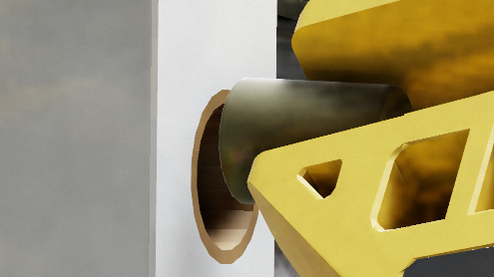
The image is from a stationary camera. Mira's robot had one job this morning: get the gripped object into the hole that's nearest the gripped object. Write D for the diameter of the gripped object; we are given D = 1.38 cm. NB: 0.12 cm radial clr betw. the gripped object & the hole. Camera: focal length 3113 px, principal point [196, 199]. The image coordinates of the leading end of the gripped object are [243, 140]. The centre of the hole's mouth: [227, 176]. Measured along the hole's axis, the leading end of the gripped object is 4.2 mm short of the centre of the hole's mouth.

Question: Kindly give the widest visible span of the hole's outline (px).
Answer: 147 px

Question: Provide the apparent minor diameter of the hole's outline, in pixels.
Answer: 60 px

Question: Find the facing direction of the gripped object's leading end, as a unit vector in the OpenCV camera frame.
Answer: [-0.91, -0.02, 0.42]

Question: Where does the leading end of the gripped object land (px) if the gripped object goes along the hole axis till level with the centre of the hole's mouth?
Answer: [208, 140]

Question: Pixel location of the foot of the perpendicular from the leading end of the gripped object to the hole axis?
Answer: [261, 177]

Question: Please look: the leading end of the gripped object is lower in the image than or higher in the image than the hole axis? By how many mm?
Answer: Higher, 4.0 mm

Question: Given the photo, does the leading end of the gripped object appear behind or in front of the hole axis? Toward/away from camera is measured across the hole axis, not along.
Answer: In front

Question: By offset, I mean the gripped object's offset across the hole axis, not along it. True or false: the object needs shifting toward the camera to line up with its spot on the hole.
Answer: False

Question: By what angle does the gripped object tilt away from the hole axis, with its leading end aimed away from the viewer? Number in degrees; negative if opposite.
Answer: +1
